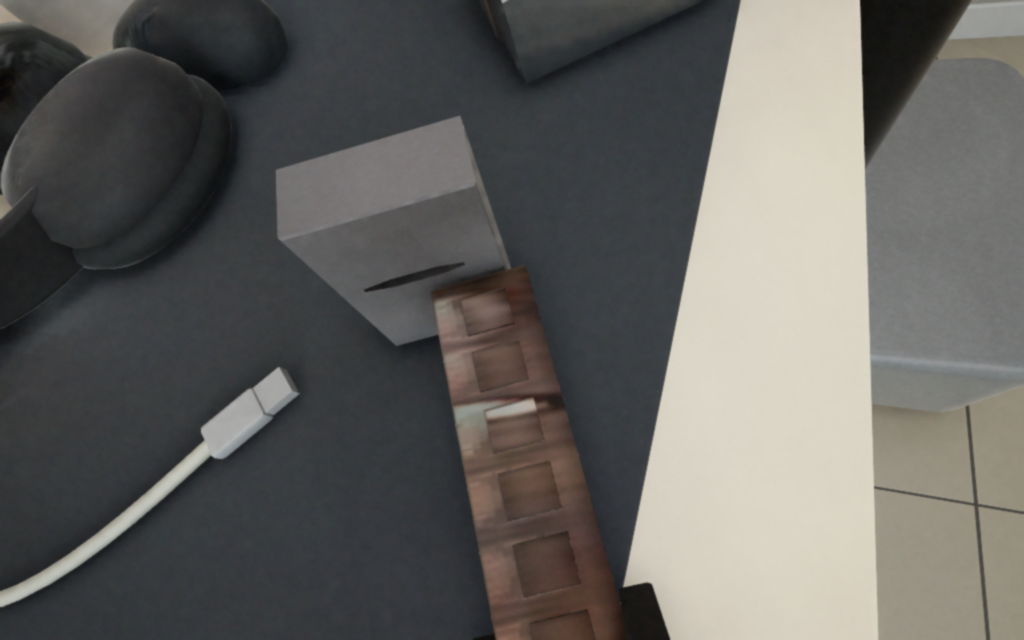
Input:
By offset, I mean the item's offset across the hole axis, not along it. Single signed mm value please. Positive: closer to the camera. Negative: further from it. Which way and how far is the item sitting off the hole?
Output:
-3.9
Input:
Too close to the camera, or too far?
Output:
Too far.
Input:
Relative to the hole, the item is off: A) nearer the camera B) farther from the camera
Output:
B
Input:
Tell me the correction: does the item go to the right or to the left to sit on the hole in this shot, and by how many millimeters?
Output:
To the left, 17.3 millimeters
